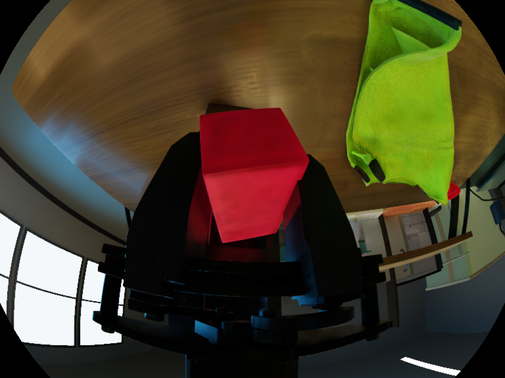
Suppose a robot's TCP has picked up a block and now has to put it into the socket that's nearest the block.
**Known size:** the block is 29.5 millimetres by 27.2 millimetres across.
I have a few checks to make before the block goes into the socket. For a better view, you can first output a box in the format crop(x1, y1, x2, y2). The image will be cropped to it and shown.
crop(130, 70, 340, 280)
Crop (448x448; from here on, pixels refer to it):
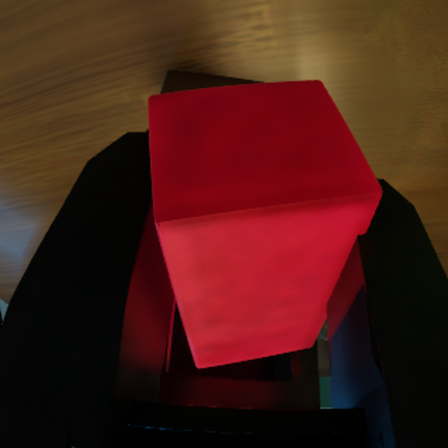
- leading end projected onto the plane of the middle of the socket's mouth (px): [242, 316]
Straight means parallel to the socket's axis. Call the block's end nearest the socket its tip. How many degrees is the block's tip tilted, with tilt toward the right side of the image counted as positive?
7.8°
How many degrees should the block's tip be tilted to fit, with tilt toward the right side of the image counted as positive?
-7.8°
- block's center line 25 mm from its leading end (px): [247, 260]
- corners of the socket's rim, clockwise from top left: [176, 269], [289, 280], [291, 381], [165, 373]
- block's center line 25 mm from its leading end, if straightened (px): [263, 263]
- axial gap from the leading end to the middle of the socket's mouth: 3.4 mm
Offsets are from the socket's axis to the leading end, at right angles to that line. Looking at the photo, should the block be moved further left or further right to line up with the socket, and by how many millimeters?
Further left, 2.1 mm
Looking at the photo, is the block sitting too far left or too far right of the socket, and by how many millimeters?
Too far right, 2.1 mm
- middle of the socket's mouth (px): [231, 324]
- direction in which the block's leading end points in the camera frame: [-0.05, 0.54, 0.84]
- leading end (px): [244, 311]
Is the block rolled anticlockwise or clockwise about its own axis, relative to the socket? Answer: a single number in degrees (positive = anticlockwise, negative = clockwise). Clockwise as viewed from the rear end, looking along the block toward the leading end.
12.9
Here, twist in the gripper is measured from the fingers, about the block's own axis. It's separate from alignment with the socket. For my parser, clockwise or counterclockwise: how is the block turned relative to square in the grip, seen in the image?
counterclockwise
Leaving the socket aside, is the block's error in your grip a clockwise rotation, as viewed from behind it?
No
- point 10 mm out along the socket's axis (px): [236, 309]
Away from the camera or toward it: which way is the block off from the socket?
away
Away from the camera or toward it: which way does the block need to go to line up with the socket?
toward
